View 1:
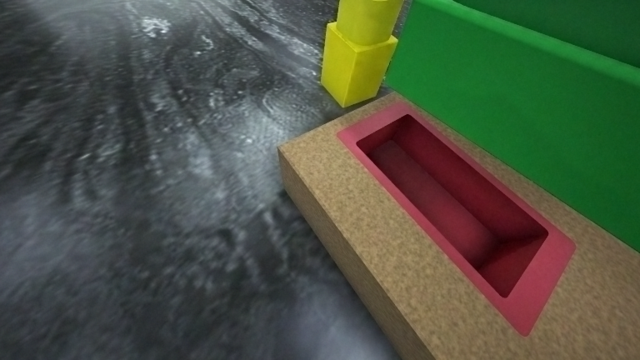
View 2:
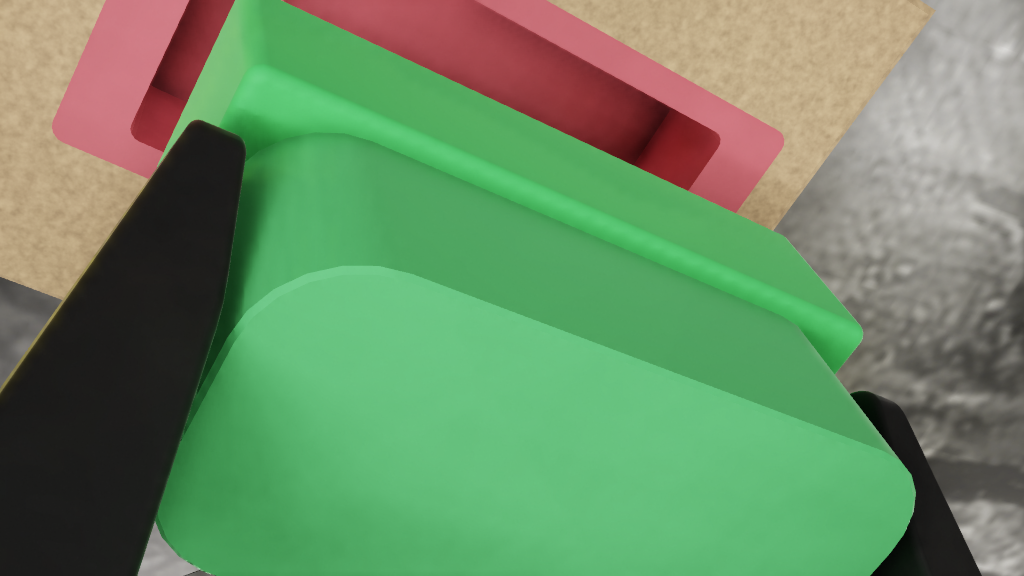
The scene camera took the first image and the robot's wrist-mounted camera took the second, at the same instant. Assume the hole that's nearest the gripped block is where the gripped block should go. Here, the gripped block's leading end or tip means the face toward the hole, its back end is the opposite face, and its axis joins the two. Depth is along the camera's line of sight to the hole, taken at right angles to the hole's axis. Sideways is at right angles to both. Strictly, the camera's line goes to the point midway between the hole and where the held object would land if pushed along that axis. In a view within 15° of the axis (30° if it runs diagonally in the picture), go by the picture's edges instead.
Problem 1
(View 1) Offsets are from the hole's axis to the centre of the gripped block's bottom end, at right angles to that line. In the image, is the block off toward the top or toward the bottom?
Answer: Top
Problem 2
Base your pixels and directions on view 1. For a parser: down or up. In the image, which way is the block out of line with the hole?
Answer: up
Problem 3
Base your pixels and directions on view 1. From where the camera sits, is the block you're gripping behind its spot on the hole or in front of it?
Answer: Behind
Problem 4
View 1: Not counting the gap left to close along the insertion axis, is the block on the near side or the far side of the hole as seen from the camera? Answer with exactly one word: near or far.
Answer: far
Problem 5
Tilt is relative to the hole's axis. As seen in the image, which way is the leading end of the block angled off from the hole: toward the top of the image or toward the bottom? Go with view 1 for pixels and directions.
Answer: bottom
